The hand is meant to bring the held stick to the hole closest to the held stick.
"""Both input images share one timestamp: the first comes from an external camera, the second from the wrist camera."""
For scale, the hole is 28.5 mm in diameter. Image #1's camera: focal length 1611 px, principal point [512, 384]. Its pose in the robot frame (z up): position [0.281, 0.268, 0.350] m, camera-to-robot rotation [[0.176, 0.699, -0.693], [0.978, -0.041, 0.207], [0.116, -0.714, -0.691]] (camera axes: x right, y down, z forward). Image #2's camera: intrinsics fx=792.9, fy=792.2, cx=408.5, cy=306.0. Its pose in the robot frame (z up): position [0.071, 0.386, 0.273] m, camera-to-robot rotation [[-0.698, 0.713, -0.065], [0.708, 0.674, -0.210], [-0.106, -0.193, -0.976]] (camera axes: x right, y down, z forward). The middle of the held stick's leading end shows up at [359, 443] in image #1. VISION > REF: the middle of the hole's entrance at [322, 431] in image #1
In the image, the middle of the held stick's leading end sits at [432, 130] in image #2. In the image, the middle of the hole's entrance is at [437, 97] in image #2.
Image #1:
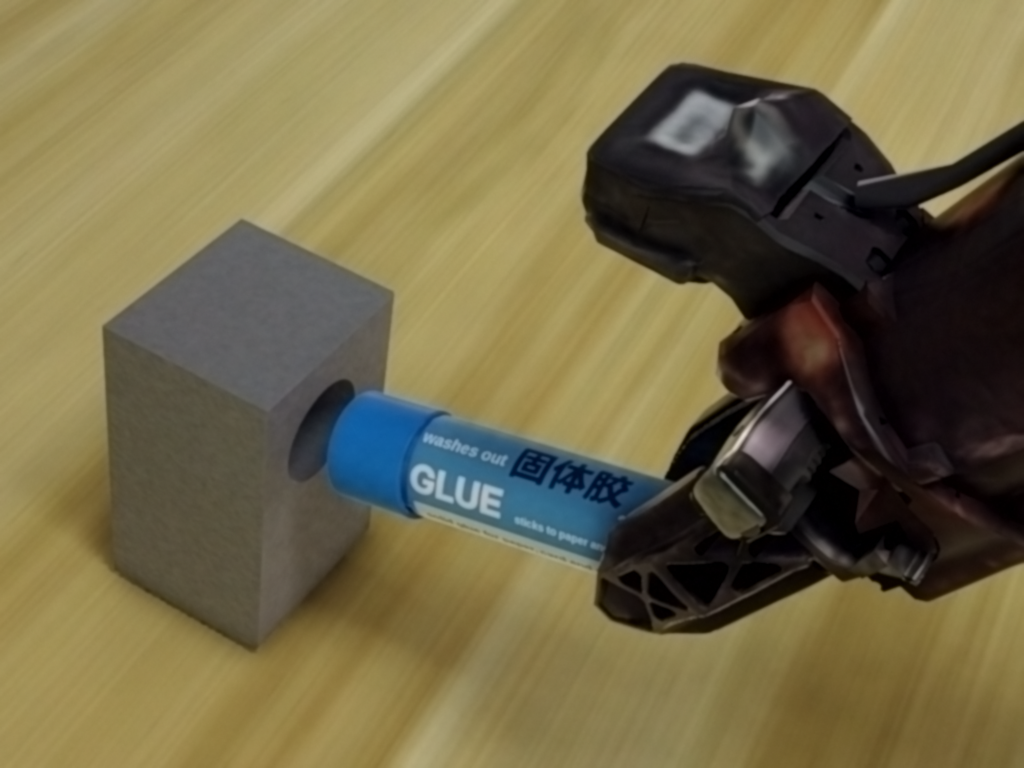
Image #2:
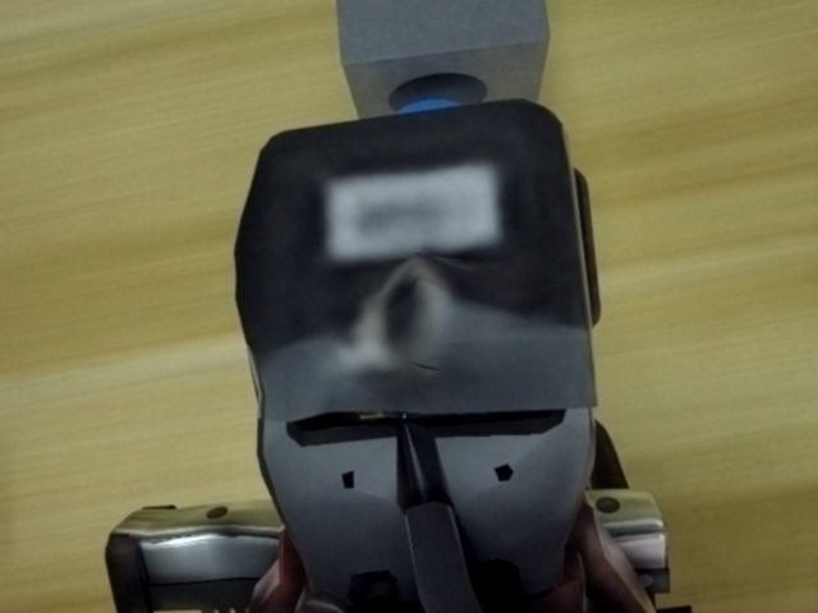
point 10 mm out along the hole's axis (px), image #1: [356, 448]
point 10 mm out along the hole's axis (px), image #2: [441, 129]
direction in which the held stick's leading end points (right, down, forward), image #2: [-0.05, -0.90, 0.44]
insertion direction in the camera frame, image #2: [-0.09, -0.98, 0.20]
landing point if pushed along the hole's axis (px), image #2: [428, 89]
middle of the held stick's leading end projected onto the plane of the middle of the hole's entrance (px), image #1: [317, 421]
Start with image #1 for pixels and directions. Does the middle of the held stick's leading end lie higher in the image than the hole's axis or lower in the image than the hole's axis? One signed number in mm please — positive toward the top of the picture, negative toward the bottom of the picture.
1.6
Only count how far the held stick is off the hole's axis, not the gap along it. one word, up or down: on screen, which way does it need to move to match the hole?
down
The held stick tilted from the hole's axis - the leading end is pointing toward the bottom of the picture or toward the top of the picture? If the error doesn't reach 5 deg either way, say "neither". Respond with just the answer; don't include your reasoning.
down
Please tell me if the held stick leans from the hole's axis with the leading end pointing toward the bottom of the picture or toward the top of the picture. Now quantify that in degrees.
down, 8 deg
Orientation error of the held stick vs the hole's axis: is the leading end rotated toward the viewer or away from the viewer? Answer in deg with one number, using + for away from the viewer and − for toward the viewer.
12
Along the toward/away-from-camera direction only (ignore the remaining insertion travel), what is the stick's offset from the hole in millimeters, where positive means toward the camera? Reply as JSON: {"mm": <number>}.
{"mm": 5.5}
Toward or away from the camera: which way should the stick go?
Away from the camera
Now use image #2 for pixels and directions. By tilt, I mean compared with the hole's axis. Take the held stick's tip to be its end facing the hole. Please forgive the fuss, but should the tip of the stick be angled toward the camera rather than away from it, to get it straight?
Yes
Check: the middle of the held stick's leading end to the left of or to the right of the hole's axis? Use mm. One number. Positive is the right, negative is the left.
-2.4
